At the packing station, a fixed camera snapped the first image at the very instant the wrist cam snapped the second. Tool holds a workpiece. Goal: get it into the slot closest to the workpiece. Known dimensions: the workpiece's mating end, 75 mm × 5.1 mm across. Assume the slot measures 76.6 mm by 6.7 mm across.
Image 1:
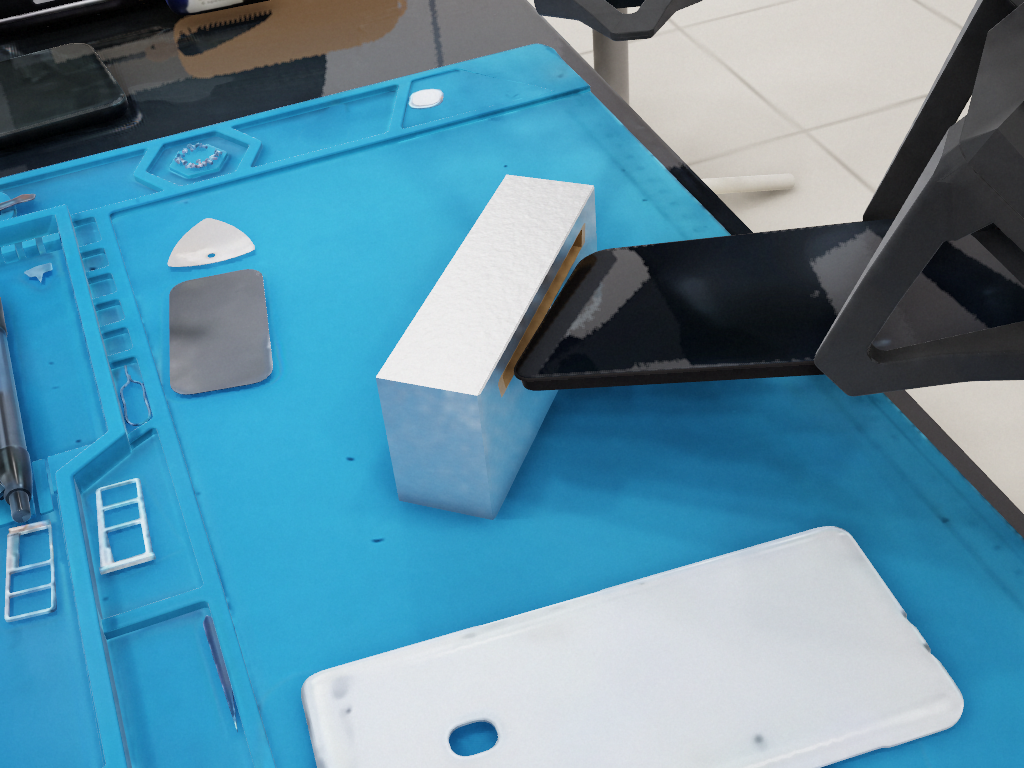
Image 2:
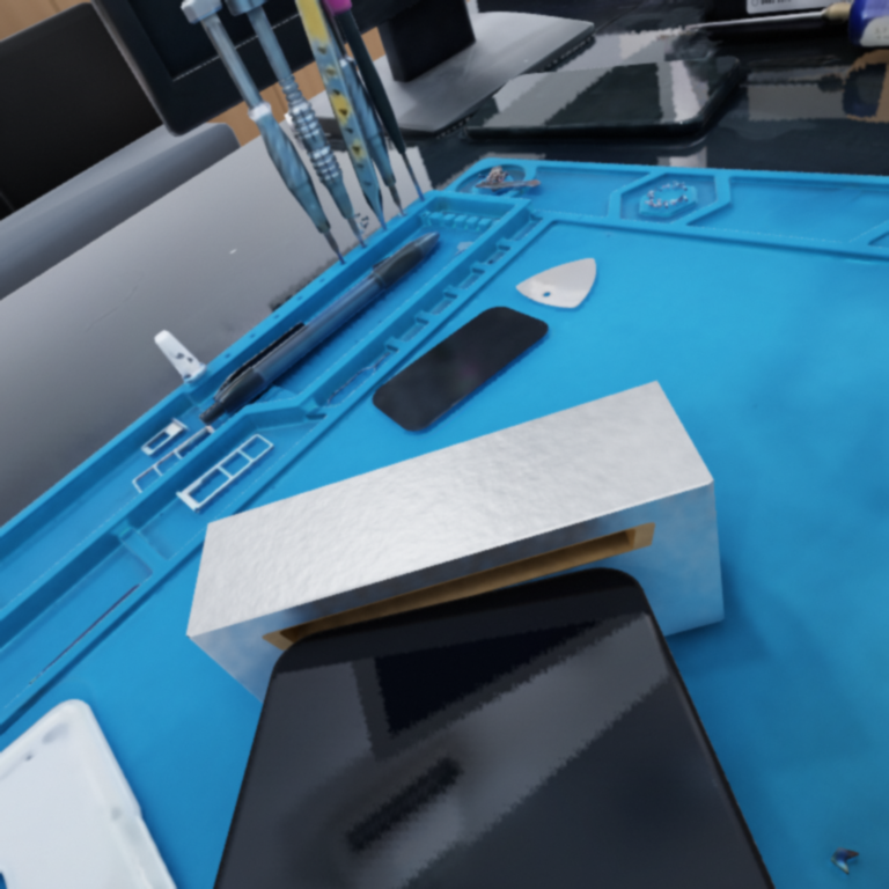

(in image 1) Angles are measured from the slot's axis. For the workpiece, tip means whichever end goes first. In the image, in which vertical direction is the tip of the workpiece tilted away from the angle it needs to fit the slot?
Down
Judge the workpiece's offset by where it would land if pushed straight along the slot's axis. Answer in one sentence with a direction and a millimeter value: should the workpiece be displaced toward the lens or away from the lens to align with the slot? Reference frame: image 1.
It should be displaced 1.3 mm toward the lens.
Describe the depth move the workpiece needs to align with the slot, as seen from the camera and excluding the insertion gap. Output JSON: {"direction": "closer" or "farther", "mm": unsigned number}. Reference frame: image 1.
{"direction": "closer", "mm": 1.3}
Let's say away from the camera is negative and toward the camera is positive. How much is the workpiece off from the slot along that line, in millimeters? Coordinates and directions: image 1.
-1.3 mm
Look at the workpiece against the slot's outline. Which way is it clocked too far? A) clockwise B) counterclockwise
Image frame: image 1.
A
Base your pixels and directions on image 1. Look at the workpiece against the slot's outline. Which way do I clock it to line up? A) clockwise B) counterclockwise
B
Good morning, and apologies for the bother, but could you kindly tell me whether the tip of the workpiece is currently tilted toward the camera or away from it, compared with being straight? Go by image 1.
Away
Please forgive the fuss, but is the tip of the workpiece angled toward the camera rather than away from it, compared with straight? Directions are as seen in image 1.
No
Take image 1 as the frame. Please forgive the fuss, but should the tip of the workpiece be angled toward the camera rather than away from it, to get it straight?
Yes
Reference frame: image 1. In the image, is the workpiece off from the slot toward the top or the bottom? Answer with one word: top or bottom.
bottom
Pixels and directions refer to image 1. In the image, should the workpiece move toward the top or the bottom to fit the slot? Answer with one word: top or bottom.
top
